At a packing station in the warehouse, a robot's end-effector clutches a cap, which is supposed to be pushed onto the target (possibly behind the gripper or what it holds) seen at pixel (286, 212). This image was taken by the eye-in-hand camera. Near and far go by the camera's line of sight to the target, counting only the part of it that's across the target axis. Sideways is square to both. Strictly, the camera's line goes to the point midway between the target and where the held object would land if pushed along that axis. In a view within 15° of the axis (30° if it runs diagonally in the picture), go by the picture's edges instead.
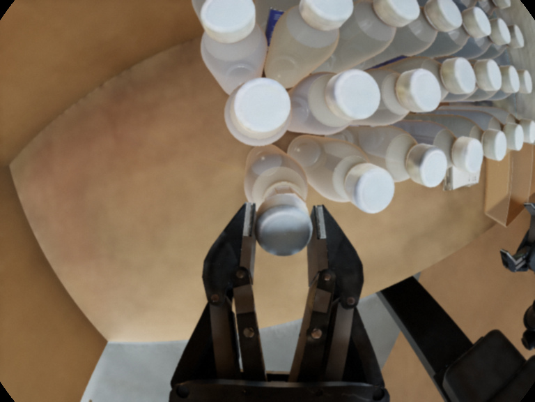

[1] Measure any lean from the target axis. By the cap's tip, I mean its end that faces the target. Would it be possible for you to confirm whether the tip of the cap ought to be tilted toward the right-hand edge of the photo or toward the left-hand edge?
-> It ought to be tilted toward the left-hand edge.

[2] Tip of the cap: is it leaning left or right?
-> Right.

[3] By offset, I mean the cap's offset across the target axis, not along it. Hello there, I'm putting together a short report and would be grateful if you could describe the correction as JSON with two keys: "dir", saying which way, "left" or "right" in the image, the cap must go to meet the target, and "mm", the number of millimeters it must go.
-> {"dir": "right", "mm": 3.5}

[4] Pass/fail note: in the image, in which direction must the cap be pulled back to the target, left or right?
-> Right

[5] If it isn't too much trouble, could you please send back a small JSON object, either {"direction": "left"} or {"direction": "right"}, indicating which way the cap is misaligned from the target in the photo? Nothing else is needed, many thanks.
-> {"direction": "left"}
